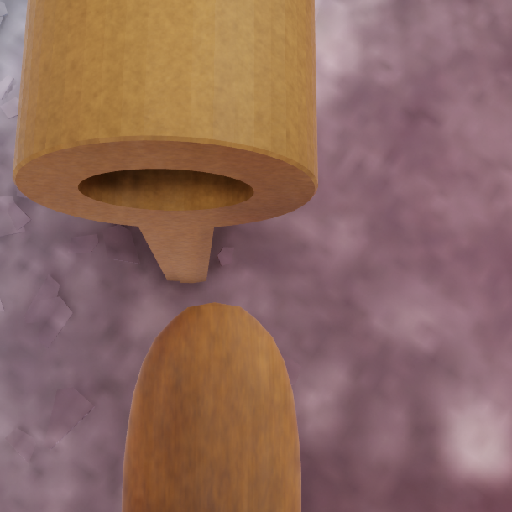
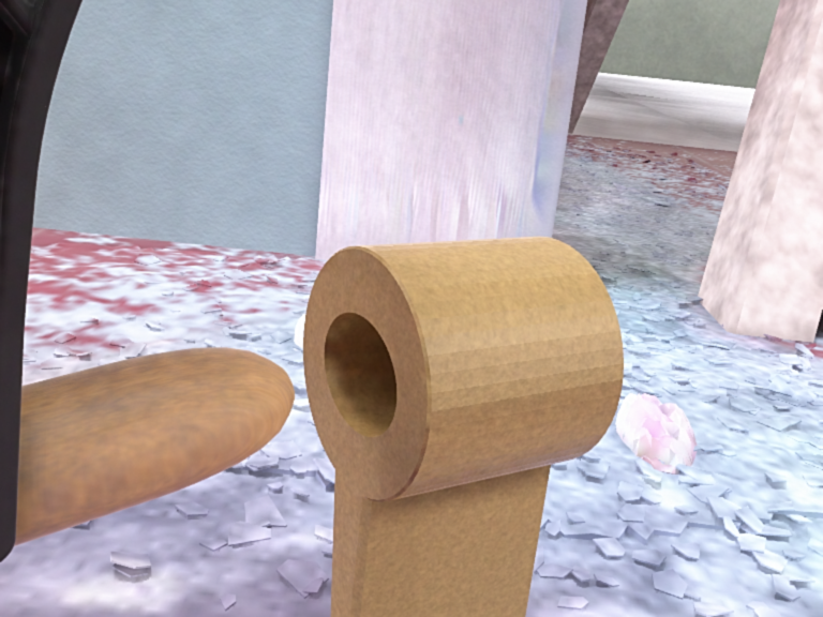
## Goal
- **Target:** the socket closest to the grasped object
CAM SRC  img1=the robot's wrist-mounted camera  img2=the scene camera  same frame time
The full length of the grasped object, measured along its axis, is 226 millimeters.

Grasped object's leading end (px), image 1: (215, 302)
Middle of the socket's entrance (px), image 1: (166, 191)
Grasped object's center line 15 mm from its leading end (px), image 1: (214, 393)
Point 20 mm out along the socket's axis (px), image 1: (162, 302)
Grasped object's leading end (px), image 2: (288, 384)
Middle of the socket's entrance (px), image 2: (358, 374)
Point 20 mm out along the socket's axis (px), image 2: (270, 386)
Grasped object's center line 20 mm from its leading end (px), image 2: (186, 414)
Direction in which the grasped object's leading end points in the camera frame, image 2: [0.84, -0.23, 0.48]
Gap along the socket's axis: 20 mm
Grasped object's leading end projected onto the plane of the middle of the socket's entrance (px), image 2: (381, 371)
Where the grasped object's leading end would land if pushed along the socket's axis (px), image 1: (216, 185)

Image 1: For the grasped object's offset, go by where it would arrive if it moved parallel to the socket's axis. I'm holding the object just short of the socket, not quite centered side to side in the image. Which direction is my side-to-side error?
Rightward.

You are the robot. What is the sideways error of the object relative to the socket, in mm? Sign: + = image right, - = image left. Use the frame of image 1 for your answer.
+9 mm

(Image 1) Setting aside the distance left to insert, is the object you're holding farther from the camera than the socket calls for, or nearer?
Nearer

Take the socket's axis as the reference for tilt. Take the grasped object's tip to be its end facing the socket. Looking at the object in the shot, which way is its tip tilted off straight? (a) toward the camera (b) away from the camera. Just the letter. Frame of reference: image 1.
a

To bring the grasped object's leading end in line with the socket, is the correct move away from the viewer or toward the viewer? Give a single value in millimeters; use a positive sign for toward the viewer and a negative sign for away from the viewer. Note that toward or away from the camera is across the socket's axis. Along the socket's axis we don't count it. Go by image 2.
-10

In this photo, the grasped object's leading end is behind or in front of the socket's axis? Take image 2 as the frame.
In front

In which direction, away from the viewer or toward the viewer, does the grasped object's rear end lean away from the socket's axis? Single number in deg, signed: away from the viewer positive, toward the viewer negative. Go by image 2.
3

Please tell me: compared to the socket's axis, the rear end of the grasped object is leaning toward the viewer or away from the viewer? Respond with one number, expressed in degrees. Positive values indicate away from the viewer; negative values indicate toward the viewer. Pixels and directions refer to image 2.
3
